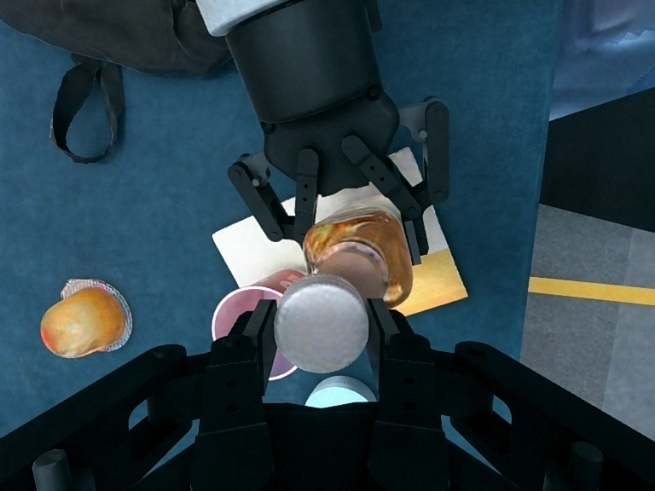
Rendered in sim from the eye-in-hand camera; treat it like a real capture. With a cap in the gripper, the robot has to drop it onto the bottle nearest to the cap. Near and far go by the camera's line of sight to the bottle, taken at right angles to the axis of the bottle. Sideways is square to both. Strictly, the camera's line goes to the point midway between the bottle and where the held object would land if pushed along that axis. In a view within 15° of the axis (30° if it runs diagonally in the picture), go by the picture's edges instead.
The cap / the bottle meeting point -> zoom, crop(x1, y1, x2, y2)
crop(230, 190, 430, 390)
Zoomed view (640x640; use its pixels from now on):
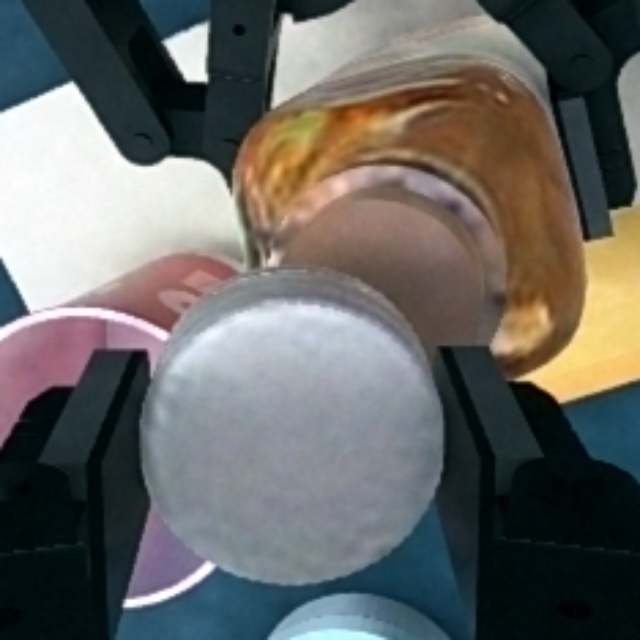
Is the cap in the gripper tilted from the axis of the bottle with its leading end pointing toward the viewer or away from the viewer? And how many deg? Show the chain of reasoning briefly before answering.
Leading end at [292, 397]
10 mm back along its center line: [292, 426]
If it were straight, that would be at [276, 426]
The difference has a component of 7.0 px toward the viewer
At about 6.94 px/mm, that's 7.0 / 6.94 = 1.0 mm
Its back end leans asin(1.0 / 10) = 6° that way, so its leading end points away from the viewer
So: Away, 6 degrees
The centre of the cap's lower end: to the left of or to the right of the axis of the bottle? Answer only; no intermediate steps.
Left
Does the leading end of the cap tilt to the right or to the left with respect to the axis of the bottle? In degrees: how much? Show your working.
Leading end at [292, 397]
10 mm back along its center line: [292, 426]
If it were straight, that would be at [276, 426]
The difference has a component of 14.5 px to the right
At about 7.68 px/mm, that's 14.5 / 7.68 = 1.9 mm
Its back end leans asin(1.9 / 10) = 11° that way, so its leading end points to the left
So: Left, 11 degrees
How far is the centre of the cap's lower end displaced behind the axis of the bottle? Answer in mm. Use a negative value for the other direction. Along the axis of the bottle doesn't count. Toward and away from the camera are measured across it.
+11.4
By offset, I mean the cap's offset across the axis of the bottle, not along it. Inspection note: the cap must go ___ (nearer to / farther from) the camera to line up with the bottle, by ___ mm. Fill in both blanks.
Nearer to, 11.4 mm
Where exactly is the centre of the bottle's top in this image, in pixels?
[376, 304]
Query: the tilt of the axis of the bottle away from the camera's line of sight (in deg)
20 degrees
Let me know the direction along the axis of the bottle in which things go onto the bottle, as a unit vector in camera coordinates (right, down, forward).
[0.20, -0.20, 0.96]
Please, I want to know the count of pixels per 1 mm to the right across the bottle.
6.7
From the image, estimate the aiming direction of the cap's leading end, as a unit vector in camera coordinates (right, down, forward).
[-0.02, -0.20, 0.98]
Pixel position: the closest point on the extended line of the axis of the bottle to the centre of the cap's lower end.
[357, 344]
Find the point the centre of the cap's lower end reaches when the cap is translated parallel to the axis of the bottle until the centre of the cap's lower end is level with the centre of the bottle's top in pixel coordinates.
[317, 352]
